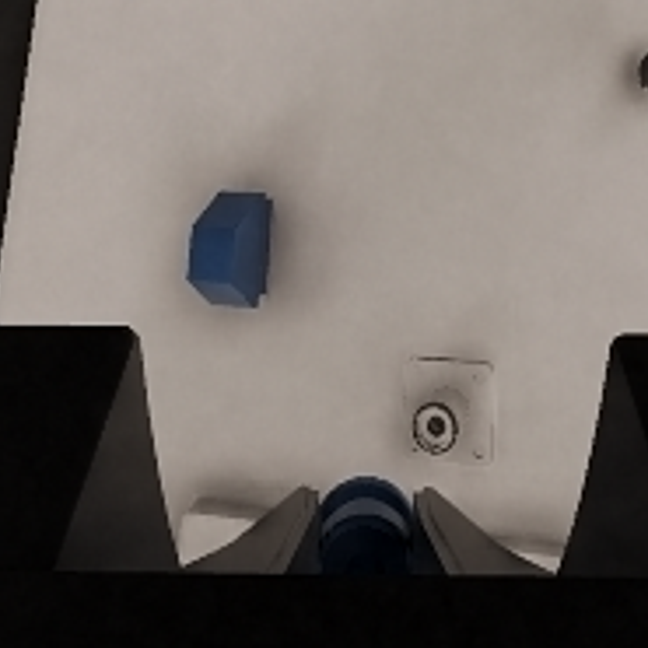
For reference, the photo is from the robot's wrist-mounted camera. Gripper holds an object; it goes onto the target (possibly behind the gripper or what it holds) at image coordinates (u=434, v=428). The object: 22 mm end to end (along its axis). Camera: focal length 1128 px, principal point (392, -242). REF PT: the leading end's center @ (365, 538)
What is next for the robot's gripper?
Tilt the object's back end 12 deg left, pivoting on its leading end. Move the object 2 mm left. Then slide it straight on.

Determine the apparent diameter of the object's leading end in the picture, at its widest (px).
130

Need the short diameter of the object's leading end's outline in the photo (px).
110

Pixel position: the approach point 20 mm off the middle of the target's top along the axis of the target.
(414, 455)

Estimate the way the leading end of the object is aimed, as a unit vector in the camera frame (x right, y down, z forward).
[-0.01, 0.34, 0.94]

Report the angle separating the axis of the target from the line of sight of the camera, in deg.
15

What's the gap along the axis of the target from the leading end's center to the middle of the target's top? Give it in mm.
Can't tell exactly when looking along the axis: probably 53 to 78 mm. A look from the side would settle it.

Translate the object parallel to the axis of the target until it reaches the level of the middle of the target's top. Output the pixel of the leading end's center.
(443, 430)
